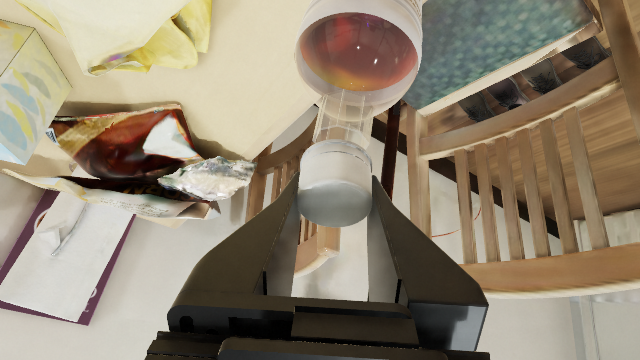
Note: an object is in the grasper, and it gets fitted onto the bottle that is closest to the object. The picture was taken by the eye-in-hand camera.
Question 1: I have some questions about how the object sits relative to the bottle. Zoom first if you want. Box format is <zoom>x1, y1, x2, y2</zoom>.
<zoom>240, 70, 410, 240</zoom>
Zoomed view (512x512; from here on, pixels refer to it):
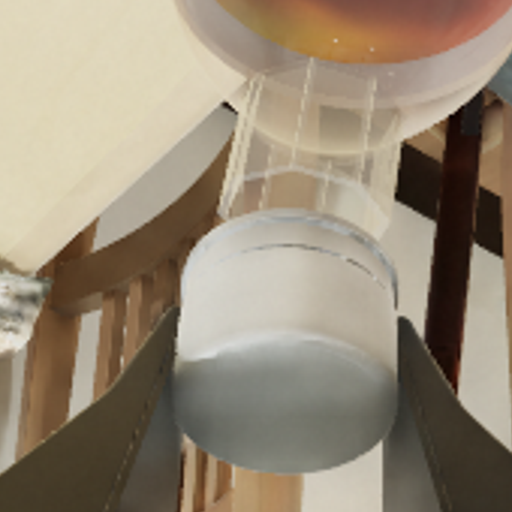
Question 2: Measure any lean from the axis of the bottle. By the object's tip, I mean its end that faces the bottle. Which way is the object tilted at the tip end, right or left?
Left
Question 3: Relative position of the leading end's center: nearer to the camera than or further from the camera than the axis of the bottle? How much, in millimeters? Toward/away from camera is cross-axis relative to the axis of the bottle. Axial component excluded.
Further, 3 mm
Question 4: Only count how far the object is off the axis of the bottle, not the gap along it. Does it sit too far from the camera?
Yes.
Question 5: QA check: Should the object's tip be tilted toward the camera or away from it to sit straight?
The tip should be tilted 15.1° toward the camera.
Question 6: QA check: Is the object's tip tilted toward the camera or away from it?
The tip is tilted 15.1° away from the camera.
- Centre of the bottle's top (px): [302, 218]
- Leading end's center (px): [289, 288]
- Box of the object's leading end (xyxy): [182, 206, 398, 358]
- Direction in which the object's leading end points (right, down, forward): [0.05, -0.74, 0.67]
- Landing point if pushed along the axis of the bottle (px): [300, 230]
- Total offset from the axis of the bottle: 3 mm
